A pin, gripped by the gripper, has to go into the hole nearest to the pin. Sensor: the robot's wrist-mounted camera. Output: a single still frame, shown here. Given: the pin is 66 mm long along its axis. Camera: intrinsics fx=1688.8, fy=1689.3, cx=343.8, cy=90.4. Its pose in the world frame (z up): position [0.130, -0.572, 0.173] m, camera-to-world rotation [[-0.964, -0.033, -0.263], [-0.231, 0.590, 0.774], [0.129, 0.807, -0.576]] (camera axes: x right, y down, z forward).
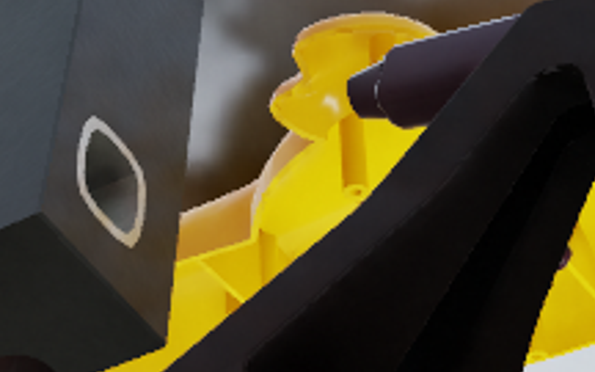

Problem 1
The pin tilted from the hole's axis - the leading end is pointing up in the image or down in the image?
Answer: Up
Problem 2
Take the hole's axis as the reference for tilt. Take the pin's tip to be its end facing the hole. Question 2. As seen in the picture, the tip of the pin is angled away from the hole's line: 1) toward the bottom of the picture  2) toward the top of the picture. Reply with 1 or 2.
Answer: 2
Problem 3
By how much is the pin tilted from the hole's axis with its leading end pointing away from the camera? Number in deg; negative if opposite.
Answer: 11
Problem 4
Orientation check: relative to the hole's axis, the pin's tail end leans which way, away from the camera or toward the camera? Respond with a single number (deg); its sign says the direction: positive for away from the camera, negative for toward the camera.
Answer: -11
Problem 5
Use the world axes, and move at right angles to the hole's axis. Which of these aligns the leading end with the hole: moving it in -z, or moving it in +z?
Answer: -z
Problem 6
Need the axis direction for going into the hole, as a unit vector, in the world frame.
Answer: [0.74, 0.67, 0.00]
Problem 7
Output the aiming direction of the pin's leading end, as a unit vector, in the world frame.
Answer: [0.68, 0.70, -0.23]
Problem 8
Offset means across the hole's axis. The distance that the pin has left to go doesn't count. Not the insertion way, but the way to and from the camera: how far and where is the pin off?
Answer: 3.7 mm too close to the camera
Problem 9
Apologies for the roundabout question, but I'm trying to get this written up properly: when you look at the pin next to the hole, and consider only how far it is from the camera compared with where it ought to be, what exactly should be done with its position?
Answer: Move it farther from the camera
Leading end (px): (358, 97)
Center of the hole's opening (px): (112, 181)
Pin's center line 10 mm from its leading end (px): (433, 80)
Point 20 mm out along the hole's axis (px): (248, 123)
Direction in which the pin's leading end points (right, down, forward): [-0.85, 0.20, 0.49]
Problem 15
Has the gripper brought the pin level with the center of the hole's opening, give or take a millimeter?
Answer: No
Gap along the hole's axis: 35.5 mm
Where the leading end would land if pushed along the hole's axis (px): (106, 203)
